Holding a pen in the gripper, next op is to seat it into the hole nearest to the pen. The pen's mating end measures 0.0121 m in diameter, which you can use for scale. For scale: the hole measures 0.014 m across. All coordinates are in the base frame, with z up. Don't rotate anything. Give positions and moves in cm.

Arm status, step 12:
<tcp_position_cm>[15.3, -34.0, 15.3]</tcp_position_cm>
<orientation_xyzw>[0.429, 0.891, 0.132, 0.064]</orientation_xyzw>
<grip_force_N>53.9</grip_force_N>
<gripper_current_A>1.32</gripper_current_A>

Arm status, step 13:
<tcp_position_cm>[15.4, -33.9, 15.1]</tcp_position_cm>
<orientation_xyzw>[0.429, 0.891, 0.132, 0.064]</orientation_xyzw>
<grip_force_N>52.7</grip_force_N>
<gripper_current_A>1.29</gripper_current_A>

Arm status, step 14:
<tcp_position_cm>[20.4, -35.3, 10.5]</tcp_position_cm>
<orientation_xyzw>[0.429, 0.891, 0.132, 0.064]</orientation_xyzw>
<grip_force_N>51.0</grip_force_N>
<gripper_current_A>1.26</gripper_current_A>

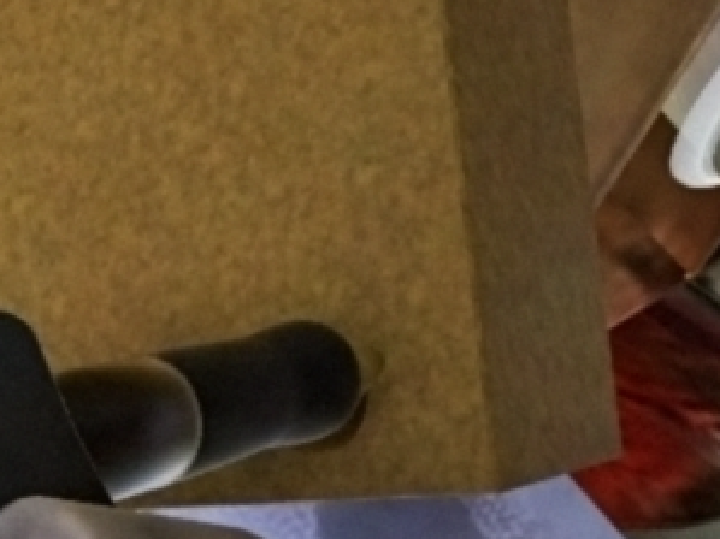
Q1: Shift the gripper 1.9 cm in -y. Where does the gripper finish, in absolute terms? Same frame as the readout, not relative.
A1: [20.4, -37.2, 10.5]
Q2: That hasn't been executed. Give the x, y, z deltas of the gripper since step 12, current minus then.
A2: [5.1, -1.3, -4.8]
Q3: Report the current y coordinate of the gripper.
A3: -35.3
